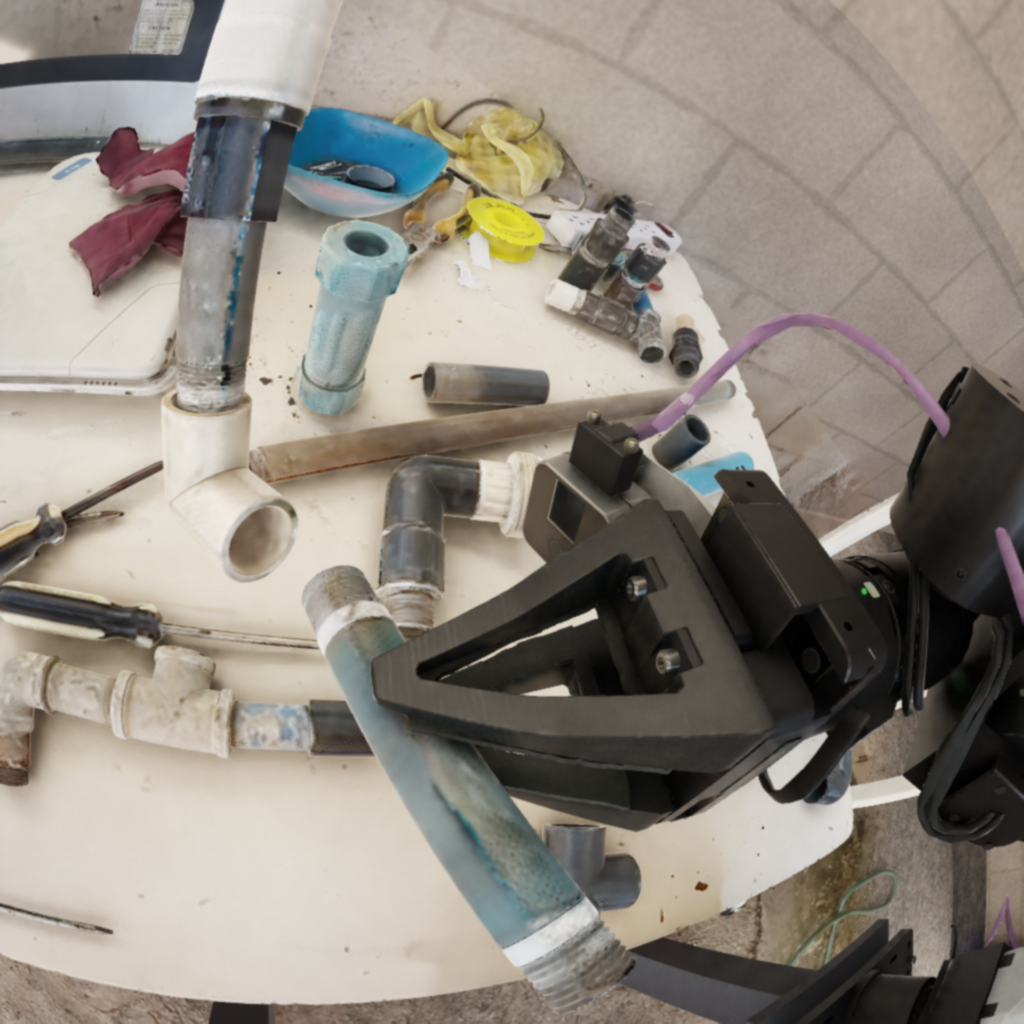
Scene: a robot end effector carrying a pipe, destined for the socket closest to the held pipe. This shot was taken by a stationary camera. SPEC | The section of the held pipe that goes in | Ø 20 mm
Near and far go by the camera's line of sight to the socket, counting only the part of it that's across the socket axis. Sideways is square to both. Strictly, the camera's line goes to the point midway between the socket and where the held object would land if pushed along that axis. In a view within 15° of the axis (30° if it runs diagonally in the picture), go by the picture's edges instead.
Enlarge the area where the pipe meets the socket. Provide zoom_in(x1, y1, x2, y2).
zoom_in(70, 360, 550, 840)
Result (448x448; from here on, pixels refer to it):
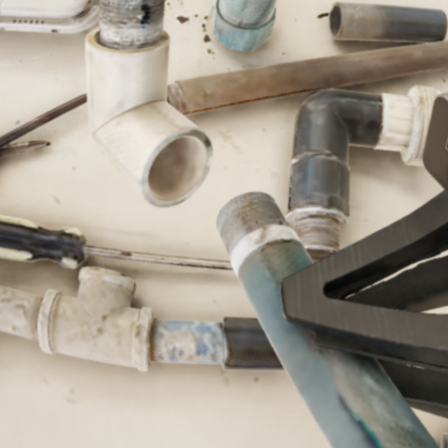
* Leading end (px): [246, 215]
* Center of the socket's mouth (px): [178, 169]
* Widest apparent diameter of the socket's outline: 70 px
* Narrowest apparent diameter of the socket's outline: 47 px
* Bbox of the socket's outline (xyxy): [149, 137, 206, 199]
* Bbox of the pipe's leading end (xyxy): [215, 190, 275, 237]
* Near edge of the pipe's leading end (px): [230, 199]
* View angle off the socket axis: 48.4°
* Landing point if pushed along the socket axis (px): [210, 185]
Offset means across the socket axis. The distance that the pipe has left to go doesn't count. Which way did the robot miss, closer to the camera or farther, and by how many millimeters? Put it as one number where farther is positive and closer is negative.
+17.4 mm
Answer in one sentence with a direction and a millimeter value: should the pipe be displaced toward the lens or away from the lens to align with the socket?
It should be displaced 17.4 mm toward the lens.
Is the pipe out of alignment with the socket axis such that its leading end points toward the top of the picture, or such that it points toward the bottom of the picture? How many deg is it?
19.1° up
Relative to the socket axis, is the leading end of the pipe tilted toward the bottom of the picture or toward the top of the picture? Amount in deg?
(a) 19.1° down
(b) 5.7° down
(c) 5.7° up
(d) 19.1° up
d
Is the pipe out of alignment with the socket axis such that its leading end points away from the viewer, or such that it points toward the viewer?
Away
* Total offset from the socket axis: 17.6 mm
